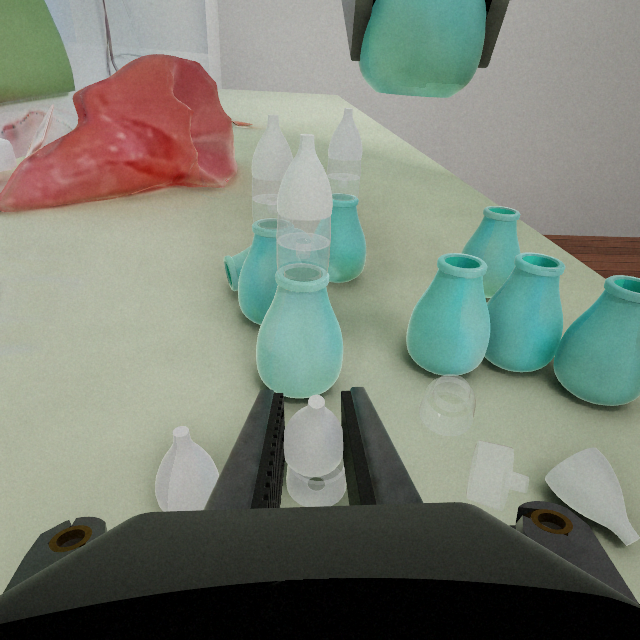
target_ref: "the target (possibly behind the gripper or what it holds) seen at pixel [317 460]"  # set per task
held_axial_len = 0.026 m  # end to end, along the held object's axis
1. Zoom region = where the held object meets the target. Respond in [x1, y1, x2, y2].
[190, 310, 390, 510]
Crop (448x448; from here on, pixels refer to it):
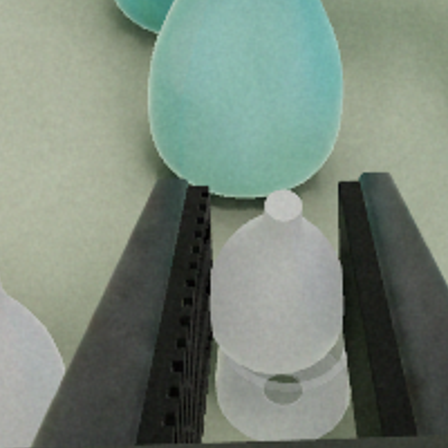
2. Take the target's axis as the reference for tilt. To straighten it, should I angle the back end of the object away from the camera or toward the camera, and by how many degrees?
Away from the camera, 16 degrees
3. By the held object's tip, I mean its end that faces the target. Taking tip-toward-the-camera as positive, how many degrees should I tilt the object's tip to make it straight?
16 degrees
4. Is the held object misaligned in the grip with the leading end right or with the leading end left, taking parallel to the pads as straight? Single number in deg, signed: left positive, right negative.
3
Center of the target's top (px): (286, 336)
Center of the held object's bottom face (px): (275, 309)
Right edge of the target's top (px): (353, 340)
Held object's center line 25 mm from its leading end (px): (283, 209)
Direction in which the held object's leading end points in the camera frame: [-0.05, 0.70, 0.71]
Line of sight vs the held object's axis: 29°
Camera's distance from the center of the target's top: 15.4 cm
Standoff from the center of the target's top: 5 mm
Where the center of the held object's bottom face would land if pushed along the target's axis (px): (274, 333)
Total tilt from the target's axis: 16°
